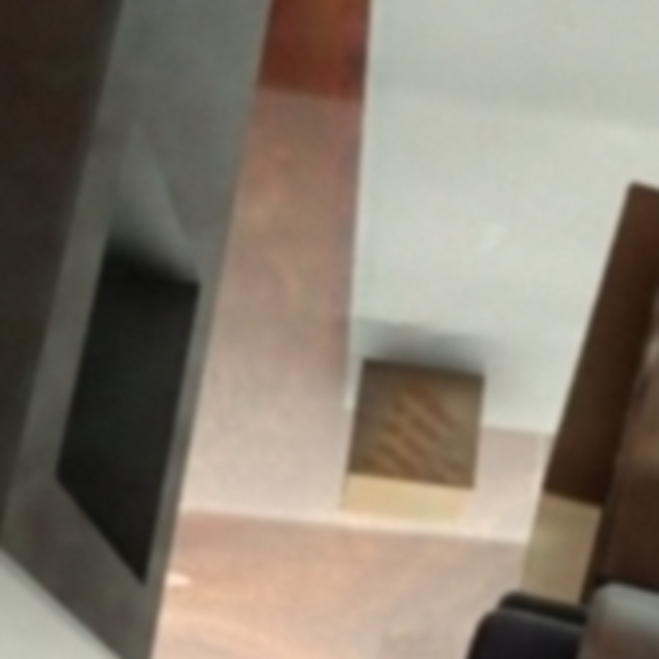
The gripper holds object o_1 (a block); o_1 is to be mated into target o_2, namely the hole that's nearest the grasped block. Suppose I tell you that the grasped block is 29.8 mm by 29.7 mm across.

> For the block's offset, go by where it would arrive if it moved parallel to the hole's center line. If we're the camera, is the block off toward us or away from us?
away from us

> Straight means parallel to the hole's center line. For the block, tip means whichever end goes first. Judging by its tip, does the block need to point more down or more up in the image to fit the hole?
down

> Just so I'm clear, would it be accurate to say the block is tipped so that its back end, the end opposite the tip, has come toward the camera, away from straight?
Yes

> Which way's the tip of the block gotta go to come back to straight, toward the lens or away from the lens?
Toward

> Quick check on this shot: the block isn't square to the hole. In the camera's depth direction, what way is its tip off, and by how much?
Away from the camera, 3.9°
